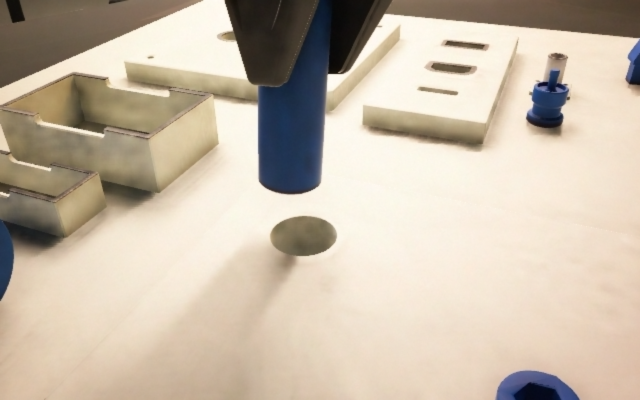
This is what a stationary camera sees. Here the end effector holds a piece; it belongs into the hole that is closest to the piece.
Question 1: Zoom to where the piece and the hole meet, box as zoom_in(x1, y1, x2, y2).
zoom_in(140, 70, 420, 350)
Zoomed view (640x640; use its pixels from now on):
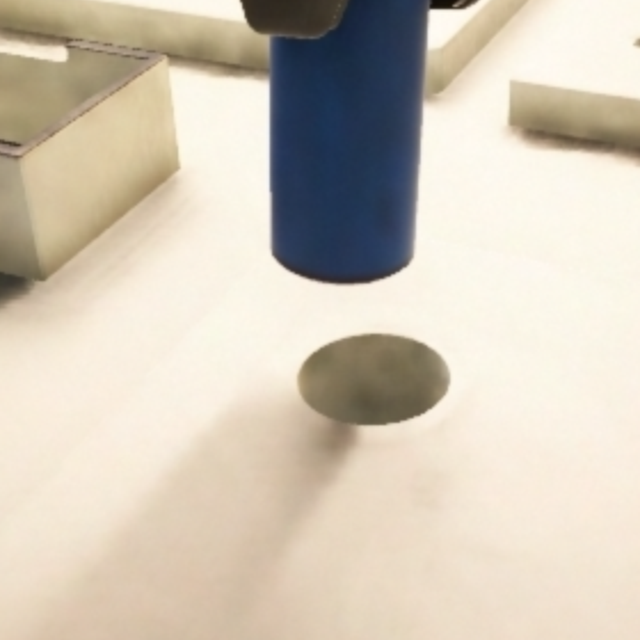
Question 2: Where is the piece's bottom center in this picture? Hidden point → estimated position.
(342, 251)
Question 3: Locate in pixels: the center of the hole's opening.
(373, 376)
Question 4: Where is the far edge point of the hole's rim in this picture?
(371, 333)
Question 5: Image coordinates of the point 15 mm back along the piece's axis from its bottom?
(346, 124)
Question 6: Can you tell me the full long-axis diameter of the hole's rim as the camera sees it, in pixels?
152
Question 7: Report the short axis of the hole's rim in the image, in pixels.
90
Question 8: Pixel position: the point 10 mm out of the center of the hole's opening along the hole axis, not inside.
(371, 302)
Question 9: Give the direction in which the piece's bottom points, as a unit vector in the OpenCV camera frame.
[-0.05, 0.86, 0.50]
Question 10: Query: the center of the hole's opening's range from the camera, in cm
14.7 cm
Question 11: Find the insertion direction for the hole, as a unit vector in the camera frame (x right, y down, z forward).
[0.01, 0.84, 0.54]
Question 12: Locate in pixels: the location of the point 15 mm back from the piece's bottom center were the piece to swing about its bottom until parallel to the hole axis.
(337, 127)
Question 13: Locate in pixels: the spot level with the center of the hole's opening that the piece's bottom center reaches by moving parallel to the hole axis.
(347, 357)
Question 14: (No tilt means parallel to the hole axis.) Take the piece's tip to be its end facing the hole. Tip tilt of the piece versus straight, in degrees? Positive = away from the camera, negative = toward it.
-3°
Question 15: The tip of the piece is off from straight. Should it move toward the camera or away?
away
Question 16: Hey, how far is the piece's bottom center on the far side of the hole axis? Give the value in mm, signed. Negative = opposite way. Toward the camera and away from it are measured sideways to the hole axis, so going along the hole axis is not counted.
3.9
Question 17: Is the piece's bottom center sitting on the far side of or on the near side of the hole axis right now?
far side
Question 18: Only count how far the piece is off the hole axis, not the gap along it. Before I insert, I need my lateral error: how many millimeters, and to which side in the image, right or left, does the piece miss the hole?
2.9 mm, left
